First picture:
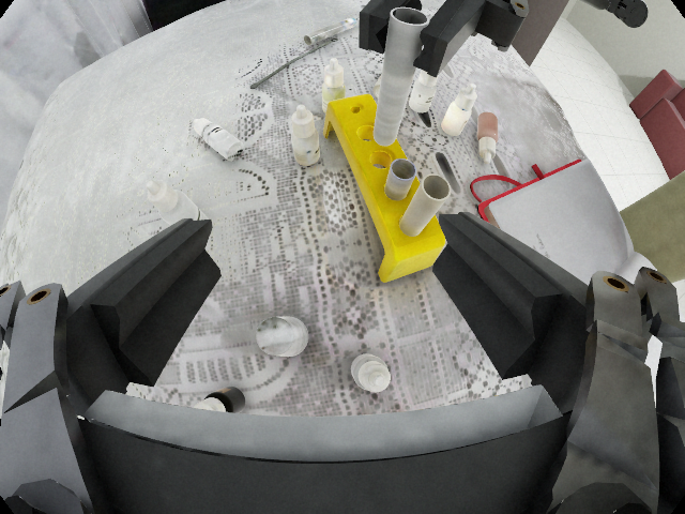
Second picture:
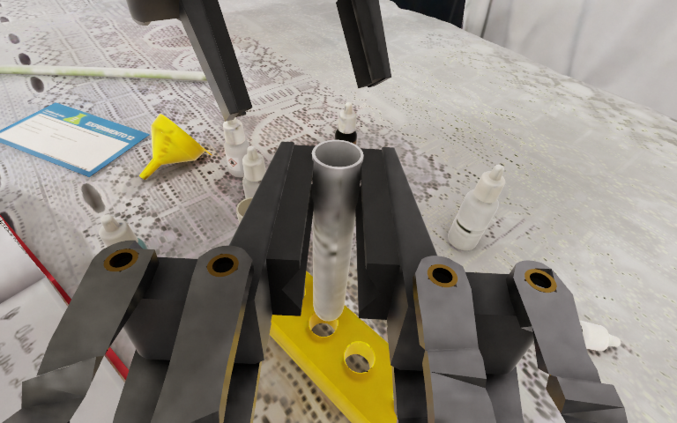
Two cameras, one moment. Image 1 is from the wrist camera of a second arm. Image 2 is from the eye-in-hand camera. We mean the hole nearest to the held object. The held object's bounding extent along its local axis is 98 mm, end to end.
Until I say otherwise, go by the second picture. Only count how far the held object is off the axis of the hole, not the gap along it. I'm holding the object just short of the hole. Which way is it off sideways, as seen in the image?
Right.

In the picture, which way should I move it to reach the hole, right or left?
left

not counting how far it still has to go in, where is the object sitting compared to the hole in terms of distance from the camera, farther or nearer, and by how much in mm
nearer, 2 mm

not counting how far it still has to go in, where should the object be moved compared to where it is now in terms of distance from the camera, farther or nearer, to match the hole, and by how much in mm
farther, 2 mm

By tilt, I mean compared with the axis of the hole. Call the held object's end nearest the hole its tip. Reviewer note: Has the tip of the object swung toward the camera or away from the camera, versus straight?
The tip has swung 4° toward the camera.
